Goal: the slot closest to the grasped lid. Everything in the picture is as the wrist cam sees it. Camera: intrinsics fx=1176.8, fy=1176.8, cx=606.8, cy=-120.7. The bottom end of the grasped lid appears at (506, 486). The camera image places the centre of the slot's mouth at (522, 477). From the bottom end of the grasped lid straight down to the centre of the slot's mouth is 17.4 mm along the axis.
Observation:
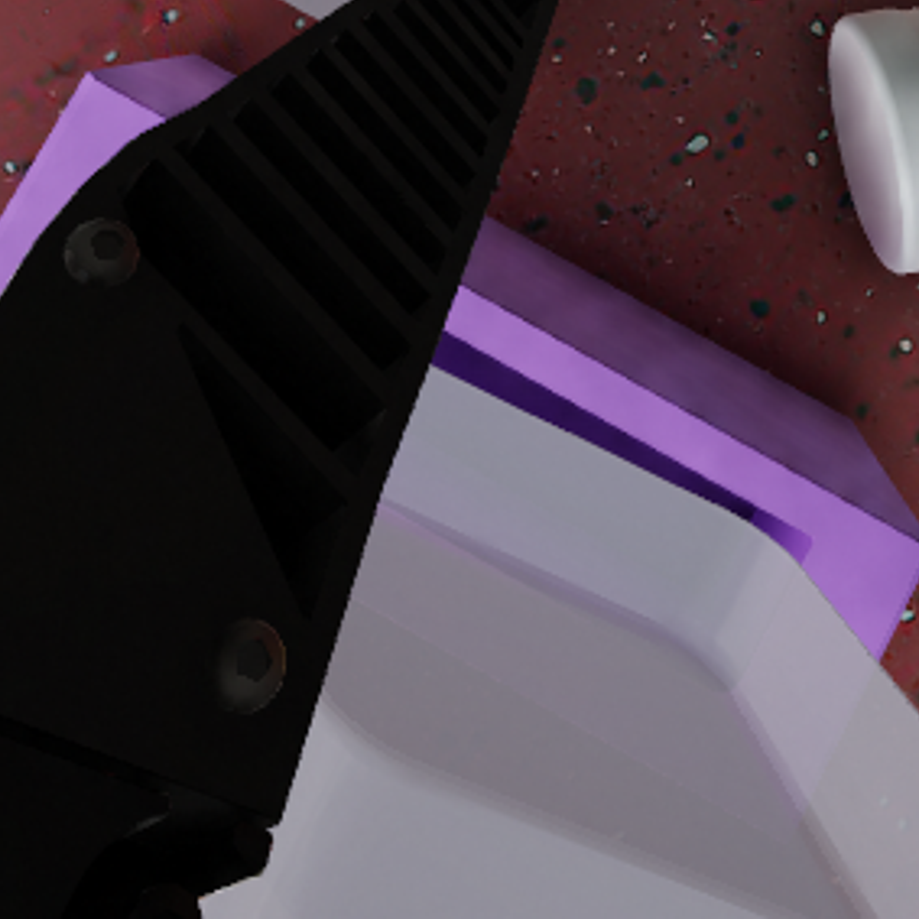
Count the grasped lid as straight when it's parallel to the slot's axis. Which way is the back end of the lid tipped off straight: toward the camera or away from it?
The back end is tipped away from the camera.
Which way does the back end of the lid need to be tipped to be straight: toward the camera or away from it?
The back end needs to be tipped toward the camera.
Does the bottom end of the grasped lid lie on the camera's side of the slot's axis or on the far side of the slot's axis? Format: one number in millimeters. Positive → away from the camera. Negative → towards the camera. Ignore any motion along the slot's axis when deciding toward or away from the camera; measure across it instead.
-5.7
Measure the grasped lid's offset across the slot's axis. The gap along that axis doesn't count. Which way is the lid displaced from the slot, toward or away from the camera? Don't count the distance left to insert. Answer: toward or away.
toward
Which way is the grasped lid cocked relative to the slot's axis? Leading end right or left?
Left
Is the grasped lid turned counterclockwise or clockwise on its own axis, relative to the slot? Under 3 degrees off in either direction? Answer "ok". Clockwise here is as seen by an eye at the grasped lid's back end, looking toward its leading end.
ok
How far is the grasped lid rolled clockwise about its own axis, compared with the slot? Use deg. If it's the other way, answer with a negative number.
1
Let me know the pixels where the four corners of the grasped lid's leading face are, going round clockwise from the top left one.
(309, 305), (754, 523), (689, 654), (227, 446)
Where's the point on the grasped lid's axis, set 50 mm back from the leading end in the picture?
(629, 792)
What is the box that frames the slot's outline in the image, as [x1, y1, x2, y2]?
[229, 259, 814, 702]
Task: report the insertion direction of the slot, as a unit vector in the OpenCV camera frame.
[-0.03, 0.10, 0.99]
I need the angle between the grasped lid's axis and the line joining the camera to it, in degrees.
28 degrees
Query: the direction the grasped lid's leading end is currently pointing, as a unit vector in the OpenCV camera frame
[-0.27, 0.02, 0.96]
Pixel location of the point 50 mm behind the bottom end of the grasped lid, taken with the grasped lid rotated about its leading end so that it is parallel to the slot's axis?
(470, 761)
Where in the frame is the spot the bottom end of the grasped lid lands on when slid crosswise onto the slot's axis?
(516, 538)
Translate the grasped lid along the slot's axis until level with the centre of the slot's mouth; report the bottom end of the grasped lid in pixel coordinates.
(513, 432)
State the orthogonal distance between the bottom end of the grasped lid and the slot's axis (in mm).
6.0 mm
